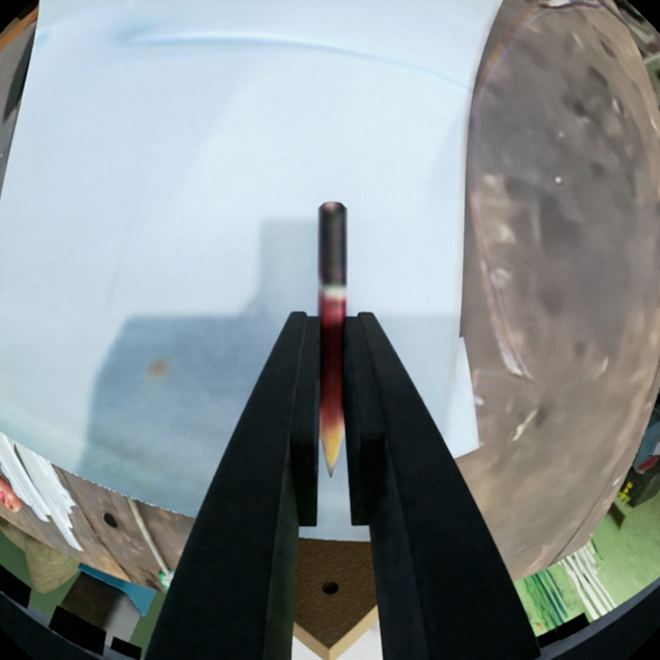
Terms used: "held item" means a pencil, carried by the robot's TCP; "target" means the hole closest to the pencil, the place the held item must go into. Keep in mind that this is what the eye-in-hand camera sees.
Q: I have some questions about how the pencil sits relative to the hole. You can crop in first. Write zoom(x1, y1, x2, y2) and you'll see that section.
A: zoom(160, 310, 500, 650)
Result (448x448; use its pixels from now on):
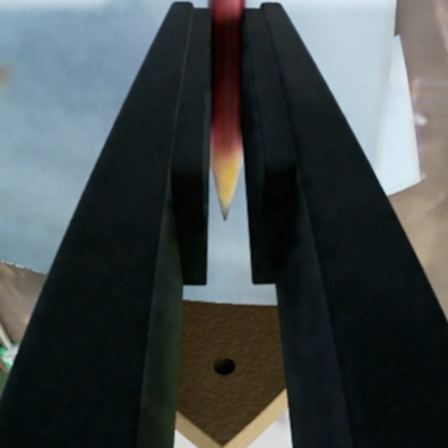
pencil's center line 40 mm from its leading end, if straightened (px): (224, 40)
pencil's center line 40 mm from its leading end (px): (226, 35)
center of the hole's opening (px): (224, 366)
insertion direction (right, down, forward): [0.00, 0.97, 0.23]
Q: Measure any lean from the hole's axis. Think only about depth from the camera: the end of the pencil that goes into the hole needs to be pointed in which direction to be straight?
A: Away from the camera
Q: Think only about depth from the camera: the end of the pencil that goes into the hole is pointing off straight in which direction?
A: Toward the camera
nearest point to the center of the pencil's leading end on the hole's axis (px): (223, 225)
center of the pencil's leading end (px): (225, 220)
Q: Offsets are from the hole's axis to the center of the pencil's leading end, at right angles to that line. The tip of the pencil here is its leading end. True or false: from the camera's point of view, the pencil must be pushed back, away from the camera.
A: False
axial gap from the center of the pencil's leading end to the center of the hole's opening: 63.4 mm
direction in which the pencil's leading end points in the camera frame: [-0.01, 0.99, 0.13]
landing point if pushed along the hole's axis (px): (225, 362)
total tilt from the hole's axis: 6°
